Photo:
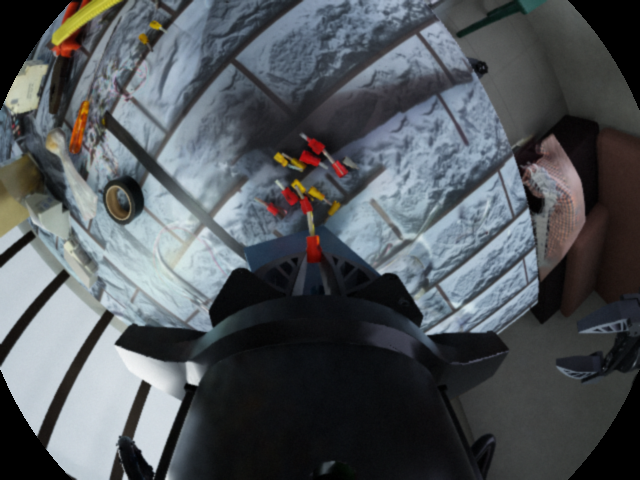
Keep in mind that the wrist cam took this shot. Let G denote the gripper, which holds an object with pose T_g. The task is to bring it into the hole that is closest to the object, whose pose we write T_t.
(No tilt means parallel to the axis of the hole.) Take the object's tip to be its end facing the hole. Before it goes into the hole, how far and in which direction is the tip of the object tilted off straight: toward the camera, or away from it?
23.7° toward the camera
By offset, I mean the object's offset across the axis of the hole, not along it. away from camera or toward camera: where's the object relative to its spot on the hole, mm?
away from camera, 2.8 mm
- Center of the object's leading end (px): (315, 261)
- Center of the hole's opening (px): (318, 290)
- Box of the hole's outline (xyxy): [309, 285, 326, 296]
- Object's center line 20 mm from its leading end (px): (312, 230)
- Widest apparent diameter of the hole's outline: 17 px
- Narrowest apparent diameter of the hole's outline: 11 px
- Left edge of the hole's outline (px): (309, 291)
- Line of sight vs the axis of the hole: 48.3 degrees
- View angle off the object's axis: 79.2 degrees
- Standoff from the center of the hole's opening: 23.2 mm
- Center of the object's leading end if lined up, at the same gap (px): (315, 263)
